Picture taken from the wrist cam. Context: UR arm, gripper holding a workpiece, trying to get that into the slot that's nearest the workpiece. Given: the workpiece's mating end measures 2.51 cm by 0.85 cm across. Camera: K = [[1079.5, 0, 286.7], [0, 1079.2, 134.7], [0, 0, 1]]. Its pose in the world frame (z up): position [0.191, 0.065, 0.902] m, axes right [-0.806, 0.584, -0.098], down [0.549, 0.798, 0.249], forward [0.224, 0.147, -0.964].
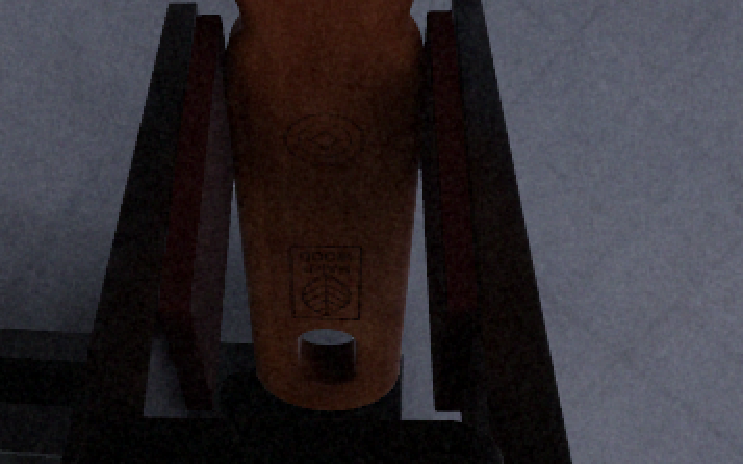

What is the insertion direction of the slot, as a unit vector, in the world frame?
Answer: [0.51, 0.68, -0.53]
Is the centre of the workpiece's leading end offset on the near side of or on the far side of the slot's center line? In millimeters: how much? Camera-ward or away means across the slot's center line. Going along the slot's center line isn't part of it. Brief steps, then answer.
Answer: Leading end at (327, 394), slot at (290, 398)
Gap along the axis ≈ 1.6 mm
Pushed straight in, it lands at (327, 399)
Its miss has a component of 1.7 px to the near side
Scale that way ≈ 4.8 px/mm
Offset = 1.7 / 4.8 = 0.4 mm
Answer: 0.4 mm to the near side
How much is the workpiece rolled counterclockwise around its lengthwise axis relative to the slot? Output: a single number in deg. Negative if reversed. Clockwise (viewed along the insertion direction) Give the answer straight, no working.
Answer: +3
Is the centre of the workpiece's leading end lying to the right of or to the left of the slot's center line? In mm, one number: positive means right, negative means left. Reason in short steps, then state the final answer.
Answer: Leading end at (327, 394), slot at (290, 398)
Gap along the axis ≈ 1.6 mm
Pushed straight in, it lands at (327, 399)
Its miss has a component of 37.3 px right
Scale that way ≈ 5.39 px/mm
Offset = 37.3 / 5.39 = 6.9 mm
Answer: +6.9
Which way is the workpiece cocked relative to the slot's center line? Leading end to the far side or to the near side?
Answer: far side
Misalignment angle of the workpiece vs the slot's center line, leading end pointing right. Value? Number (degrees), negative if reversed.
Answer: 0
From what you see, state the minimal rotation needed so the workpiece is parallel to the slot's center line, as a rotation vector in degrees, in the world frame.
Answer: [3, -2, 0]
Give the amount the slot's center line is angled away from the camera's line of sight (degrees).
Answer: 30
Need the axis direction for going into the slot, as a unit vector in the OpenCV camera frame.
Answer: [0.03, 0.69, 0.72]
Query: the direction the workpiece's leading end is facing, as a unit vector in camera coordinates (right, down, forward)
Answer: [0.03, 0.65, 0.76]
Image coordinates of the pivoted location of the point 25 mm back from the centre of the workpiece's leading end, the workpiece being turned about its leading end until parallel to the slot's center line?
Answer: (326, 317)
